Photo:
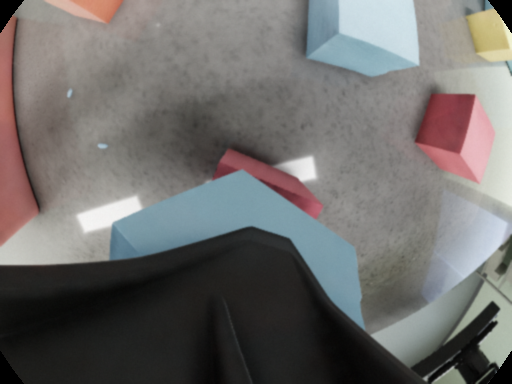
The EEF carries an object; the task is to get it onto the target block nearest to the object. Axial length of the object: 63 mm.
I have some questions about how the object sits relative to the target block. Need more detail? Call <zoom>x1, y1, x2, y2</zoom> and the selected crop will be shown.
<zoom>180, 140, 420, 380</zoom>
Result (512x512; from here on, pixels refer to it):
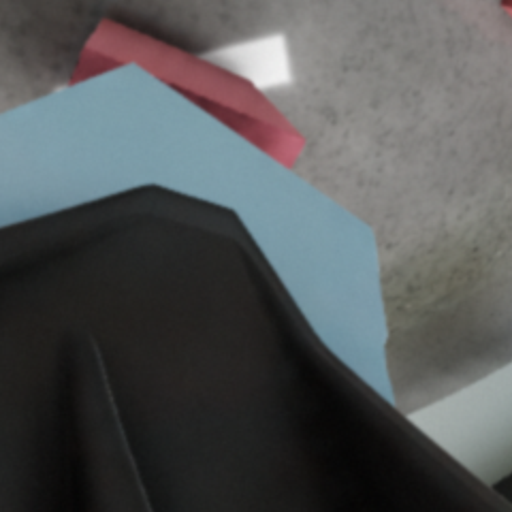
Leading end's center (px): (176,248)
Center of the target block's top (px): (151,198)
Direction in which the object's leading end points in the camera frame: [0.34, -0.23, 0.91]
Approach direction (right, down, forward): [-0.06, -0.32, 0.95]
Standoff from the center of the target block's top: 18.4 mm
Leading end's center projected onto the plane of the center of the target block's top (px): (170,206)
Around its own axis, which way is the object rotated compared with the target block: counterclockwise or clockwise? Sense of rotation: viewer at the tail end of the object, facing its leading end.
Clockwise
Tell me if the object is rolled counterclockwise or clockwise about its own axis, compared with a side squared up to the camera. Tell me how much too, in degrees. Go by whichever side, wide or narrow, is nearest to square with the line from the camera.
5 deg clockwise
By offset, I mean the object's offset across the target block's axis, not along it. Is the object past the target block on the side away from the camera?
Yes
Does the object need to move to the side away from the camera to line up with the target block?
No
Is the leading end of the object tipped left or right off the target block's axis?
Right
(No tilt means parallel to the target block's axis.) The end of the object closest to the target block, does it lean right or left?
It leans right.
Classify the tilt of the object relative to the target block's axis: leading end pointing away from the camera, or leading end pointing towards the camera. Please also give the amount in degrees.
7 deg away
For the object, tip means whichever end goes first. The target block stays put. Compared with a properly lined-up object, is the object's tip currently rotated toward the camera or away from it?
The tip is rotated 7° away from the camera.
